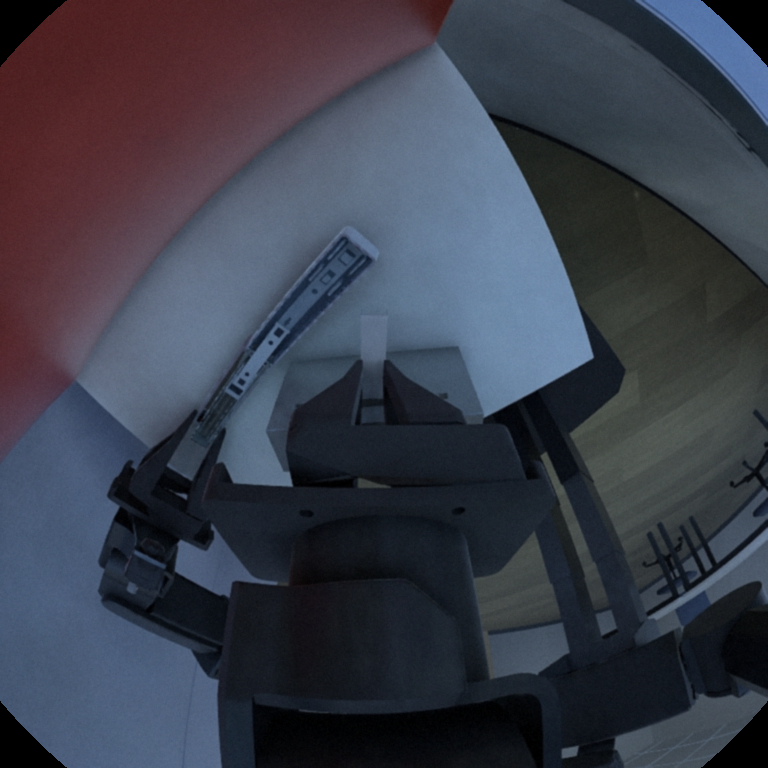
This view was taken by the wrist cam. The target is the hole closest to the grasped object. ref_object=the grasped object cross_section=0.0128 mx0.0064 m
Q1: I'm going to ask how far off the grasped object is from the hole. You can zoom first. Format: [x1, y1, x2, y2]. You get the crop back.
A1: [320, 300, 440, 420]
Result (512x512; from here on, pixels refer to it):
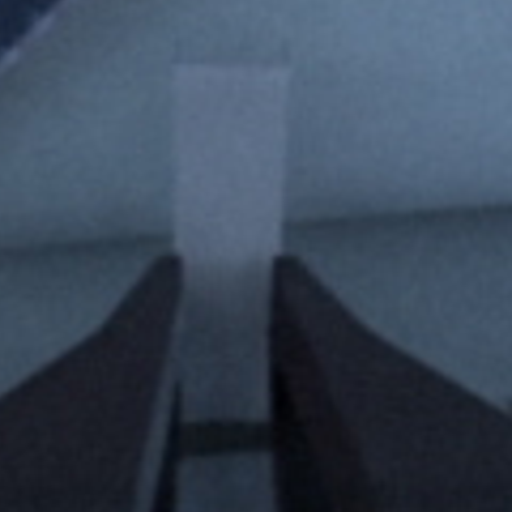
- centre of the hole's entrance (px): [228, 436]
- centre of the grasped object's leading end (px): [223, 405]
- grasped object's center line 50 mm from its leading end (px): [231, 61]
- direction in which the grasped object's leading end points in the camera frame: [-0.04, 0.80, 0.59]
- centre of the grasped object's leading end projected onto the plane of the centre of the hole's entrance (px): [227, 427]
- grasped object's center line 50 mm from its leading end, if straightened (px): [175, 62]

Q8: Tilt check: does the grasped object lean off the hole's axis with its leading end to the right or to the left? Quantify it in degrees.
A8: left, 7.3°

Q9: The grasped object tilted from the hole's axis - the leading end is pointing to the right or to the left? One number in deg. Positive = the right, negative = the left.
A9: -7.3

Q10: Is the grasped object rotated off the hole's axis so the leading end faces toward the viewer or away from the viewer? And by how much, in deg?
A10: away, 1.0°
